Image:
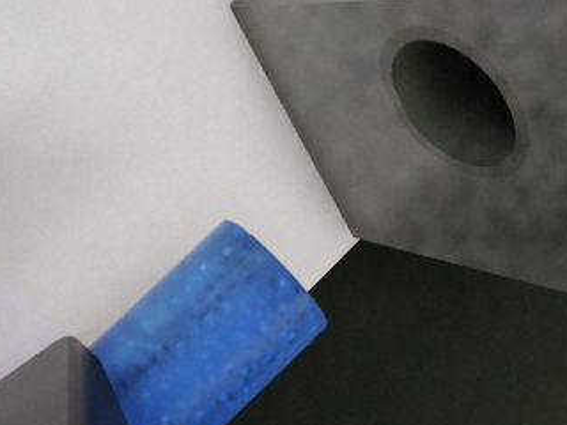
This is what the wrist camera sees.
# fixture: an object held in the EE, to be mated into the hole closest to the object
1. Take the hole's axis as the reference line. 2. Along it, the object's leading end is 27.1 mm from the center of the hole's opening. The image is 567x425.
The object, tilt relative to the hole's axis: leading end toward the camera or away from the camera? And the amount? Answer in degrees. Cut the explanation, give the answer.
12.6 degrees toward
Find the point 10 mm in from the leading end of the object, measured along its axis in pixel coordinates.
[206, 338]
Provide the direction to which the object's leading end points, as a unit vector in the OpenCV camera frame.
[0.72, -0.69, 0.09]
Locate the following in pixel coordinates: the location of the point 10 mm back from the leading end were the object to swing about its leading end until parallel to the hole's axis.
[209, 336]
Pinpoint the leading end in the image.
[279, 268]
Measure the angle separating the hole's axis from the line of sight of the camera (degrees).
56.0
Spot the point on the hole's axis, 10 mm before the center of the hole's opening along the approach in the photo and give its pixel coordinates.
[391, 163]
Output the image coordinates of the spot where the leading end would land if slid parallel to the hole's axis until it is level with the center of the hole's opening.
[449, 104]
